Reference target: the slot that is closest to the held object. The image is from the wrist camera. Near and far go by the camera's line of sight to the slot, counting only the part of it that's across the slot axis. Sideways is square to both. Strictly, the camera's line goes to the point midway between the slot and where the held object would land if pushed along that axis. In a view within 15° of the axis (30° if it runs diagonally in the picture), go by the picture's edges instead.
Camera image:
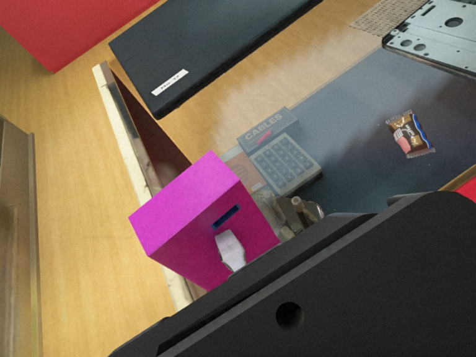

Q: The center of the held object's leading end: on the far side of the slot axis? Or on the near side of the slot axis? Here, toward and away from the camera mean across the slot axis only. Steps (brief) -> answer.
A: Leading end at (221, 231), slot at (225, 216)
Gap along the axis ≈ 1.8 mm
Pushed straight in, it lands at (220, 229)
Its miss has a component of 6.6 px to the far side
Scale that way ≈ 0.98 px/mm
Offset = 6.6 / 0.98 = 6.7 mm
Answer: far side
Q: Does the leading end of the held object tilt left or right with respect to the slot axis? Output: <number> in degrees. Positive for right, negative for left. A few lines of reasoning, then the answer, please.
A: Leading end at (221, 231)
20 mm back along its center line: (235, 259)
If it were straight, that would be at (240, 256)
The difference has a component of 5.6 px left
At about 1.88 px/mm, that's 5.6 / 1.88 = 3.0 mm
Its back end leans asin(3.0 / 20) = 9° that way, so its leading end points right
Answer: 9
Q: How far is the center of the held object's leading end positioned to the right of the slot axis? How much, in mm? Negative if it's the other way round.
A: -7.3
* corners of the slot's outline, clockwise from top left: (212, 224), (235, 204), (239, 209), (216, 228)
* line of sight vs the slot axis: 55°
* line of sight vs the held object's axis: 55°
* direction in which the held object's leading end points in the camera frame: [-0.41, -0.62, 0.67]
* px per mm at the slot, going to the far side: 1.0
